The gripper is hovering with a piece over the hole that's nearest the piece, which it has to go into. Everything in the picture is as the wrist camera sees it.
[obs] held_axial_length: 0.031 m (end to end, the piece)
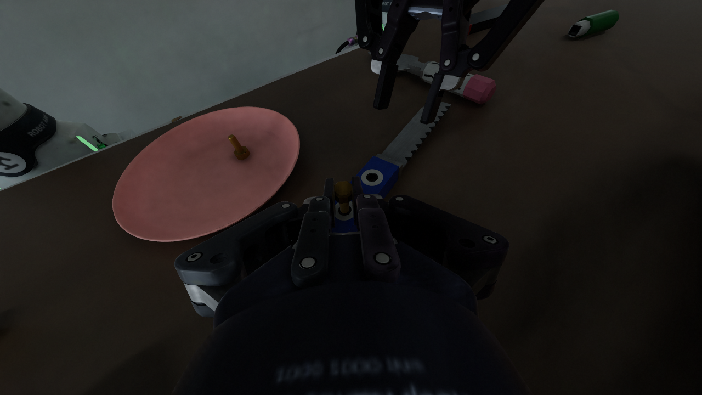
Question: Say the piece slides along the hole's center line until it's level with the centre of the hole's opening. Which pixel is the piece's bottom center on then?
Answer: [345, 211]
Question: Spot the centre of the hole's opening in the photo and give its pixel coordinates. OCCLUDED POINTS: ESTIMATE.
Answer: [344, 209]
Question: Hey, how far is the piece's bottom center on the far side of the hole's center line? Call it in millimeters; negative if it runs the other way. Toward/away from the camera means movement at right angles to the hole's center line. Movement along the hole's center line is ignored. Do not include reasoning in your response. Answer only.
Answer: -2
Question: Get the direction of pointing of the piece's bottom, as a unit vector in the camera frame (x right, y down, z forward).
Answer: [0.02, 0.60, 0.80]
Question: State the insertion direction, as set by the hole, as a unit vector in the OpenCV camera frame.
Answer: [0.10, 0.58, 0.81]
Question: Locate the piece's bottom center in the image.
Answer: [344, 210]
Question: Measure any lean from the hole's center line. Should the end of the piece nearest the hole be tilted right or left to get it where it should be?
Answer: right
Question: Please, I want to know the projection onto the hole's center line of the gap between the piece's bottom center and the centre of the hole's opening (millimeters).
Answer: 2 mm
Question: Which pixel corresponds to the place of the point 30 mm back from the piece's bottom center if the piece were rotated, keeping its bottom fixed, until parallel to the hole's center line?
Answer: [339, 189]
